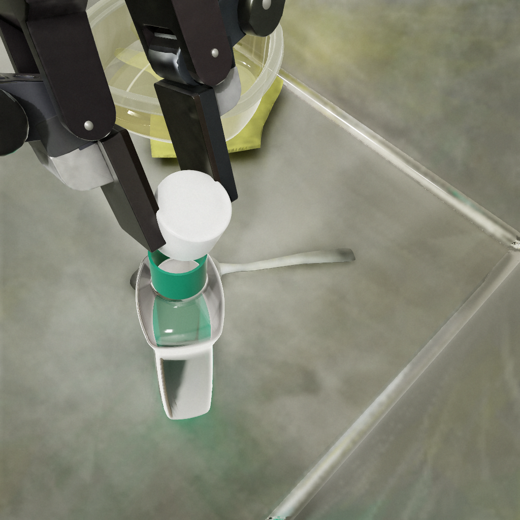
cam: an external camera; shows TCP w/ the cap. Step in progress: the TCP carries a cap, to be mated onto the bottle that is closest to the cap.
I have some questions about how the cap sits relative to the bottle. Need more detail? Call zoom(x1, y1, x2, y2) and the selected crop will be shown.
zoom(110, 140, 280, 310)
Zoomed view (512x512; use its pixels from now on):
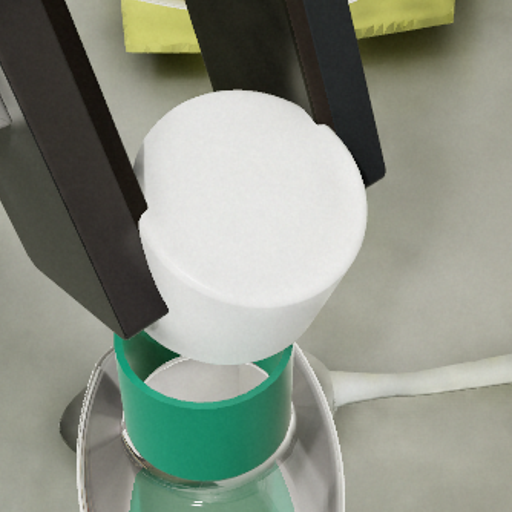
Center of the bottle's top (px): (204, 335)
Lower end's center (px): (221, 263)
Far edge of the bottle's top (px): (202, 266)
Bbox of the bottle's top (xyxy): [113, 266, 293, 409]
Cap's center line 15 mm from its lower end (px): (248, 206)
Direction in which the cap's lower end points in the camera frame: [-0.34, 0.31, 0.89]
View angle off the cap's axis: 24 deg
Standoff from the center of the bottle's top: 9.5 mm
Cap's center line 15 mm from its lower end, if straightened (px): (218, 166)
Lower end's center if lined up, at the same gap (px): (202, 282)
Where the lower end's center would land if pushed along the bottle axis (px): (223, 316)

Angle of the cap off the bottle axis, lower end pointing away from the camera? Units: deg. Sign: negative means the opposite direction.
+18

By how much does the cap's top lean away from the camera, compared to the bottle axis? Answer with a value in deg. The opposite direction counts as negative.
-18

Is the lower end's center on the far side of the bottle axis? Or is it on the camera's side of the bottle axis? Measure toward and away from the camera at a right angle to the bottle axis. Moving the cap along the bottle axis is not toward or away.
Far side

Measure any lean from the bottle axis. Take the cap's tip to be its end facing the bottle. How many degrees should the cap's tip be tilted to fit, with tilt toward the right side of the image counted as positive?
10°

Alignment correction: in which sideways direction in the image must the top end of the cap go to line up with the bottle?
Left
